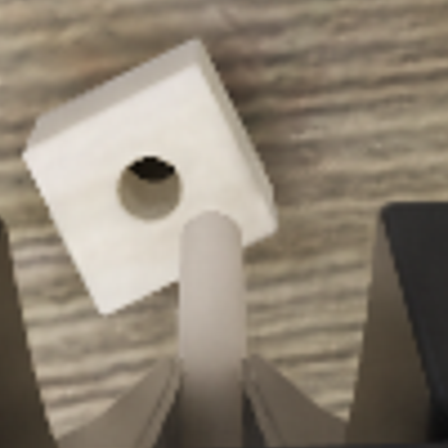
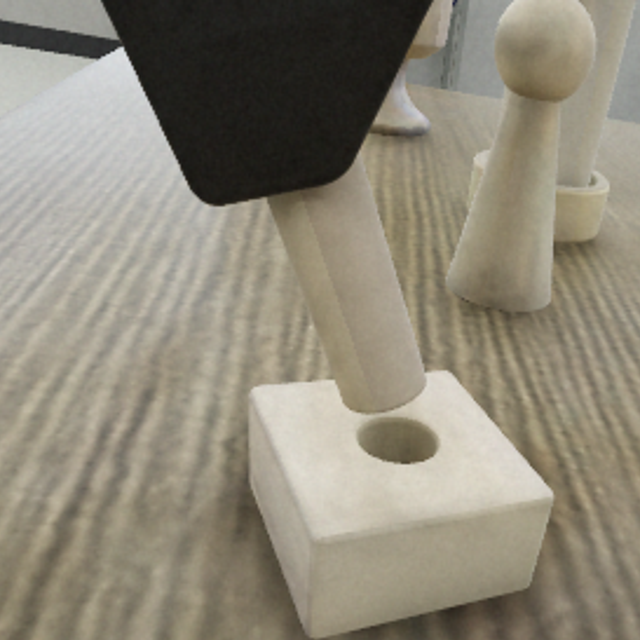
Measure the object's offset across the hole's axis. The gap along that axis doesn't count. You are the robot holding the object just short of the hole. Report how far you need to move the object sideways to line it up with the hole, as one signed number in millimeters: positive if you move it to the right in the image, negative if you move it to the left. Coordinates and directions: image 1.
-9 mm
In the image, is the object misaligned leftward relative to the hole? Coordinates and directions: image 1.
No
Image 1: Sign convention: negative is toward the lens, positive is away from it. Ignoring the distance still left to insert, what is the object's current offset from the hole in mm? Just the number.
1
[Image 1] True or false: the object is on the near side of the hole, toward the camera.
False
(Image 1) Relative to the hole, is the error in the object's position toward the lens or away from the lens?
Away from the lens
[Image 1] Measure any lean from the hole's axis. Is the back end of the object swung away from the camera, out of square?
Yes
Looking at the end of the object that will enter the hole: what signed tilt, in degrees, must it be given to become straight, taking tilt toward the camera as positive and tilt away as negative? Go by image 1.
-22°
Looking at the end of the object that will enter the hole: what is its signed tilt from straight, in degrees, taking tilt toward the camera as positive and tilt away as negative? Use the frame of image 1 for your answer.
22°
